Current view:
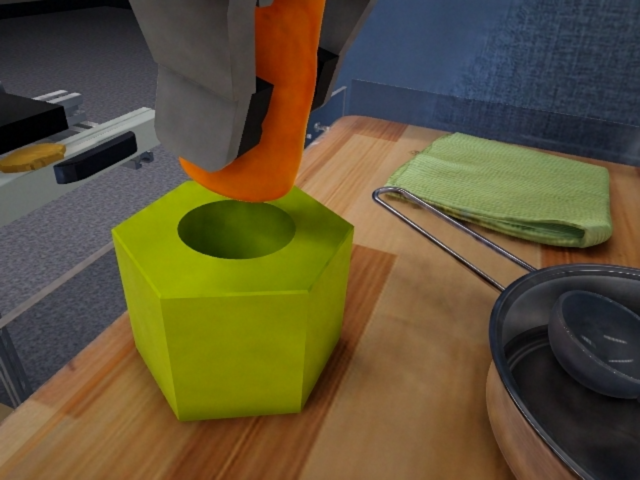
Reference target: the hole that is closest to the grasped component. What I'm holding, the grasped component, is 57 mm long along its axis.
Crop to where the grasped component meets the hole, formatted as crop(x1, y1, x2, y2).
crop(10, 0, 370, 360)
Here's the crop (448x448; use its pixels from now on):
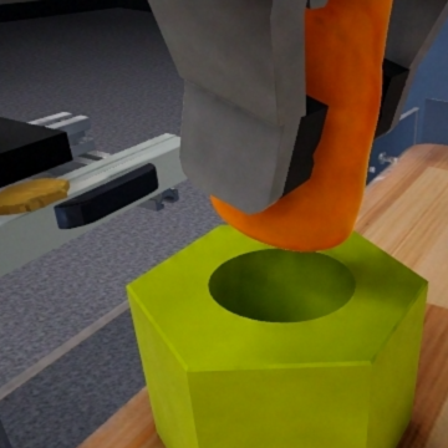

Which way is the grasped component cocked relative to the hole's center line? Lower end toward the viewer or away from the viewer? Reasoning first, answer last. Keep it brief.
If it were straight, the grasped component would be seen about 65° from end-on
It's seen about 58° from end-on
Its rear end leans 65 - 58 = 7° toward the viewer, so its lower end points away from the viewer
Final answer: Away

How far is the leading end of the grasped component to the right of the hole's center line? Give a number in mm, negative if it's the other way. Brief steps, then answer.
Lower end at (283, 209), hole at (283, 281)
Gap along the axis ≈ 14.1 mm
Pushed straight in, it lands at (285, 265)
Its miss has a component of 2.9 px to the right
Scale that way ≈ 4.44 px/mm
Offset = 2.9 / 4.44 = 0.7 mm
Final answer: 0.7

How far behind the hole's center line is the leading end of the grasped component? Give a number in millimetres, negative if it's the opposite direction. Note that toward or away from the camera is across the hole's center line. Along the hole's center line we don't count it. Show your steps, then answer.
Lower end at (283, 209), hole at (283, 281)
Gap along the axis ≈ 14.1 mm
Pushed straight in, it lands at (285, 265)
Its miss has a component of 16.8 px away from the viewer
Scale that way ≈ 2.26 px/mm
Offset = 16.8 / 2.26 = 7.4 mm
Final answer: 7.4

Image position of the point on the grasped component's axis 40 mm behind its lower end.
(327, 24)

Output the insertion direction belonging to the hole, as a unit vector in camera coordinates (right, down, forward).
[-0.07, 0.83, 0.55]

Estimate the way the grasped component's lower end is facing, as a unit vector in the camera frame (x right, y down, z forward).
[-0.30, 0.74, 0.60]

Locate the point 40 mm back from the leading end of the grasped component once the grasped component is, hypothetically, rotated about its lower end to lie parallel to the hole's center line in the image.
(277, 9)

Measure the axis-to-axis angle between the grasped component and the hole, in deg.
15°
